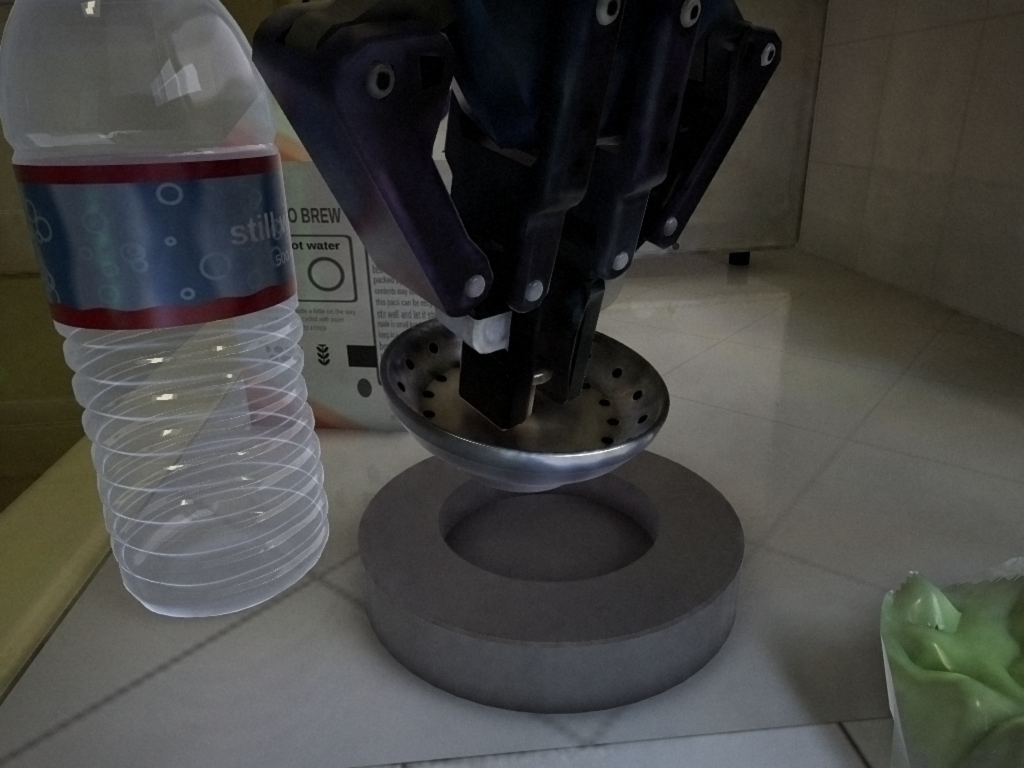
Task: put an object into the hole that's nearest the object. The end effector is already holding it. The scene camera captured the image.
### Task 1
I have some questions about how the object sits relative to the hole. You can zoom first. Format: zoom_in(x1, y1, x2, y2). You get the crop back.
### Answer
zoom_in(240, 178, 830, 768)
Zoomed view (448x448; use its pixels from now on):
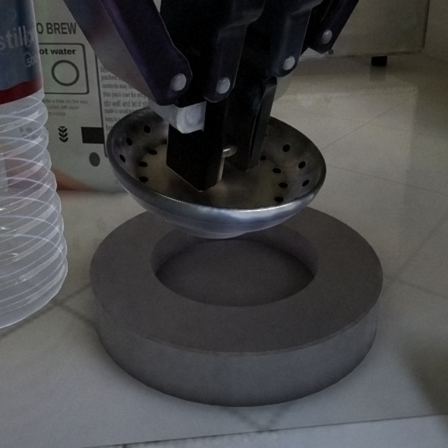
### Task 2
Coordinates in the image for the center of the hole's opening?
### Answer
(234, 254)
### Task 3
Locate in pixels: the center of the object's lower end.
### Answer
(208, 206)
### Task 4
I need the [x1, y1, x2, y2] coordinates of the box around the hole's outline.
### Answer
[150, 216, 318, 306]
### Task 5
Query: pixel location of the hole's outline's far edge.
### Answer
(232, 216)
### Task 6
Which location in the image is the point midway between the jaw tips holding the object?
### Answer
(210, 166)
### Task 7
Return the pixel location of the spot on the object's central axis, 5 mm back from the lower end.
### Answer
(209, 195)
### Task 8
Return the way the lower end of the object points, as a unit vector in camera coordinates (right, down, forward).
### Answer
[-0.12, 0.86, 0.49]
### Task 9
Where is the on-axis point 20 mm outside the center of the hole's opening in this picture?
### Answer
(234, 213)
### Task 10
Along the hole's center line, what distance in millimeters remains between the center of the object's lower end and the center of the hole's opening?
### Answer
32.3 mm
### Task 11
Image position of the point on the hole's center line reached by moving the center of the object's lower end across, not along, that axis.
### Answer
(234, 187)
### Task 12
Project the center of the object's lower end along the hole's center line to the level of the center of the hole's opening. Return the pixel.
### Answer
(209, 278)
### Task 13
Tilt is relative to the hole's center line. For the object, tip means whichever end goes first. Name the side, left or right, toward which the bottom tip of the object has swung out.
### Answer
left
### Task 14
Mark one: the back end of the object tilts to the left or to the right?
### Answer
right
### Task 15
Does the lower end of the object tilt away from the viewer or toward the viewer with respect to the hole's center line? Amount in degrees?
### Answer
8° away
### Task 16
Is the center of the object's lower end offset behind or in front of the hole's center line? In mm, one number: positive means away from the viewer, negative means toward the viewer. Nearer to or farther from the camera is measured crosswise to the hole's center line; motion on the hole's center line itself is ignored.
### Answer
-17.9
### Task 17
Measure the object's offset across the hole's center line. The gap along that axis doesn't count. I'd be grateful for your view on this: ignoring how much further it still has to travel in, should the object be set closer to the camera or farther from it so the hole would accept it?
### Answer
farther
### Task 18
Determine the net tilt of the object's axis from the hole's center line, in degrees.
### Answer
12
